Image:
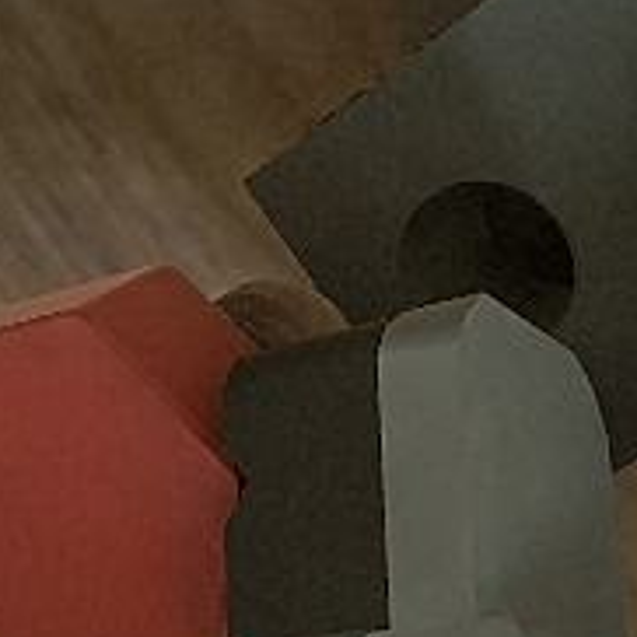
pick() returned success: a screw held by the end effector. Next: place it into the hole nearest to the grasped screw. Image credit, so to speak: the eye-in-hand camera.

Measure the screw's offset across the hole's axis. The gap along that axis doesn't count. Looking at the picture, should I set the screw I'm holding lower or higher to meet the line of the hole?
higher
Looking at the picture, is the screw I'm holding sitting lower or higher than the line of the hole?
lower
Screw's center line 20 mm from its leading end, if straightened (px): [162, 451]
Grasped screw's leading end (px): [286, 360]
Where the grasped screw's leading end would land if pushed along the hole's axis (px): [362, 305]
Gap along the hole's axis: 14.8 mm
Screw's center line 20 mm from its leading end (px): [155, 449]
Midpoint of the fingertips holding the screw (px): [123, 398]
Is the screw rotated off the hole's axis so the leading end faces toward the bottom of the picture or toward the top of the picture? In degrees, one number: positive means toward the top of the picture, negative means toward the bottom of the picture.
0
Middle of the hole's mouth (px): [484, 269]
